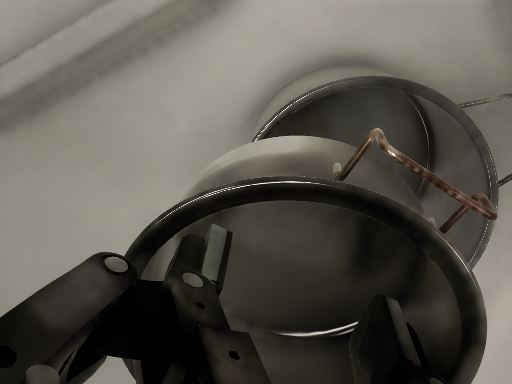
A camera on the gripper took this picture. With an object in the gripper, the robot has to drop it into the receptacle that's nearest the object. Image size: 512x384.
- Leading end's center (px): [298, 246]
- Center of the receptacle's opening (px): [364, 211]
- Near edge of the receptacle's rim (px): [331, 92]
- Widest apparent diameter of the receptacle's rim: 251 px
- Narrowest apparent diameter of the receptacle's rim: 227 px
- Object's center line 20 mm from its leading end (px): [296, 283]
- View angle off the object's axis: 36 deg
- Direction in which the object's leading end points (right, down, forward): [0.11, -0.50, 0.86]
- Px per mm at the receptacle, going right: 2.8
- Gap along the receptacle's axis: 15.8 mm
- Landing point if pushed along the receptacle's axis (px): [296, 228]
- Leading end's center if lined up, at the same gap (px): [372, 227]

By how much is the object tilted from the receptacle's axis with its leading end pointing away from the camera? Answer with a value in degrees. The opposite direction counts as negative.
-9

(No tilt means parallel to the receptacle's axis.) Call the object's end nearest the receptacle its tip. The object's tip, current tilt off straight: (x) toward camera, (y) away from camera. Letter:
x

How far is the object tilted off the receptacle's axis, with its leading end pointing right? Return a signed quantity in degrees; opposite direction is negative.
9

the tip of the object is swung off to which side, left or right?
right
